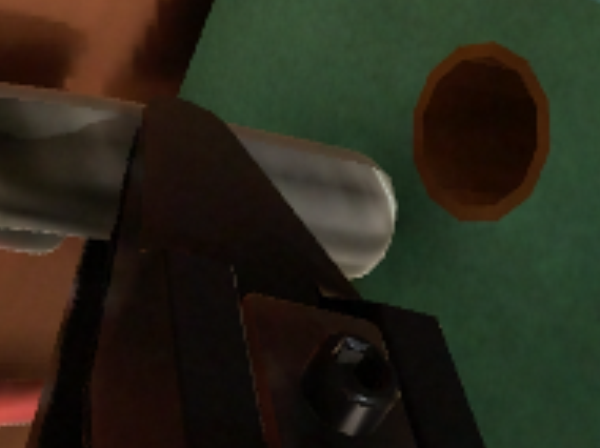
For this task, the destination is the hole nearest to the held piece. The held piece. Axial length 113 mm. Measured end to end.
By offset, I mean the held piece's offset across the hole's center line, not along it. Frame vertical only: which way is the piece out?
Toward the bottom

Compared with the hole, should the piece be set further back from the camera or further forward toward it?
Further forward

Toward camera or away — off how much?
5.4 mm away from the camera.

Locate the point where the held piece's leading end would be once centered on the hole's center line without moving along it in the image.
(421, 122)

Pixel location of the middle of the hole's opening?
(477, 130)

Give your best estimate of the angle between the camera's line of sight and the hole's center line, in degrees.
40 degrees

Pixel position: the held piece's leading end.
(372, 220)

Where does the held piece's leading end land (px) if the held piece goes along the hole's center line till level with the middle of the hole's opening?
(429, 225)

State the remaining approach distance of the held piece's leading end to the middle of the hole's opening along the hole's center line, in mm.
8.3 mm

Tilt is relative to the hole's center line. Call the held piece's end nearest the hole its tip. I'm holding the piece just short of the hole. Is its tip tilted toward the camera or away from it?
Toward the camera.

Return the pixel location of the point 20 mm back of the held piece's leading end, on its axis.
(193, 184)
